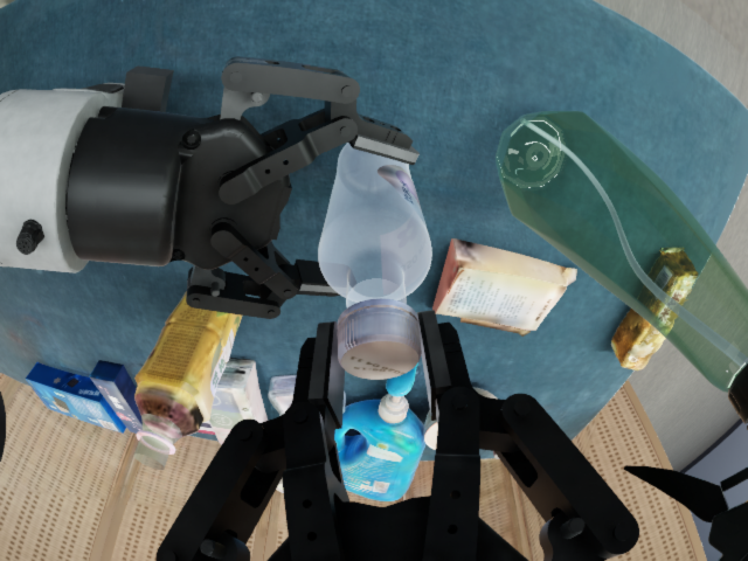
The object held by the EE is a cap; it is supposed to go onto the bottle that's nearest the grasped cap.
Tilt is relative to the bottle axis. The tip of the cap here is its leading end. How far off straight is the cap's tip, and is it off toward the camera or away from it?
11.2°, toward the camera
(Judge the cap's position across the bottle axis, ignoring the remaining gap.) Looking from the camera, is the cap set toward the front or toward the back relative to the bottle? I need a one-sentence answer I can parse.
It is set toward the back.
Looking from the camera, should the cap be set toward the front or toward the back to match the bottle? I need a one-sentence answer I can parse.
It should be set toward the front.
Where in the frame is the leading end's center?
(377, 324)
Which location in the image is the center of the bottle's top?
(376, 302)
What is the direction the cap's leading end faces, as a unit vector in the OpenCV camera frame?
[-0.05, -0.73, 0.68]
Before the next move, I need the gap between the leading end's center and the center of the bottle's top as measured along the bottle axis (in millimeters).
7.7 mm
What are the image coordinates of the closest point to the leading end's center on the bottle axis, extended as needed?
(376, 315)
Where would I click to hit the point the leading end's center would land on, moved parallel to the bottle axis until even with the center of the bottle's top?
(377, 311)
